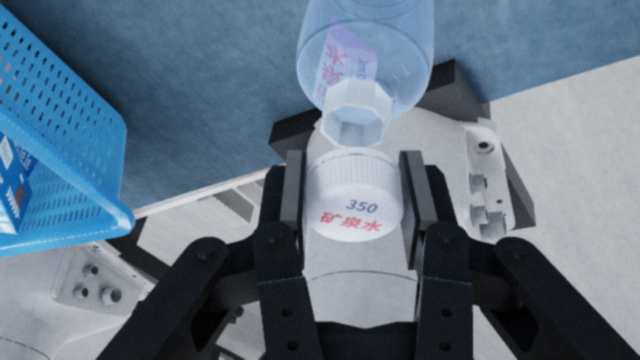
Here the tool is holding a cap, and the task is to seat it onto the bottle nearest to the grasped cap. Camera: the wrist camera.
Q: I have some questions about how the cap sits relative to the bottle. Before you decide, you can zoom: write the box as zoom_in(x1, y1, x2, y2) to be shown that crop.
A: zoom_in(240, 80, 470, 310)
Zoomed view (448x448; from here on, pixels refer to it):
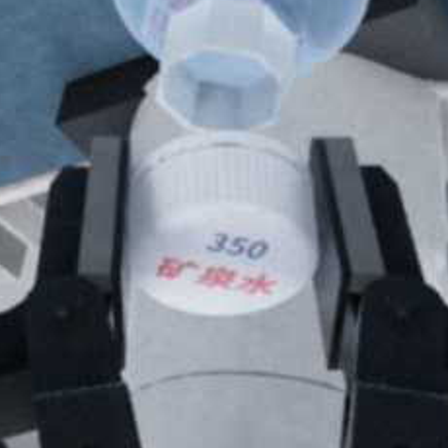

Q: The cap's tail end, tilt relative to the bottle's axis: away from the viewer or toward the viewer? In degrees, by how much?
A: Toward, 3 deg

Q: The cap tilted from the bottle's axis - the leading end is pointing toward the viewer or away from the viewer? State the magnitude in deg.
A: Away, 3 deg

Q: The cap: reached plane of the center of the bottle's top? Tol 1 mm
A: No

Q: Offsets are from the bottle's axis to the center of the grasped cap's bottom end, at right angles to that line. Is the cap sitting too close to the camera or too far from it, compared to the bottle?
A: Too close

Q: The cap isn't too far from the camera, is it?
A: No, it isn't.

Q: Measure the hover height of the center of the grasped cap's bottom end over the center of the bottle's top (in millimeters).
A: 25.5 mm

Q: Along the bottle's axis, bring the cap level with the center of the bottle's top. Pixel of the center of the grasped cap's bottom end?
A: (234, 86)

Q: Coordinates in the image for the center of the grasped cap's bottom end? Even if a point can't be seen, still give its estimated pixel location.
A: (220, 190)

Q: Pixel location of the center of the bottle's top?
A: (222, 93)

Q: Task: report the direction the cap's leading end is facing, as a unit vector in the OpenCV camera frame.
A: [0.00, -0.78, 0.63]
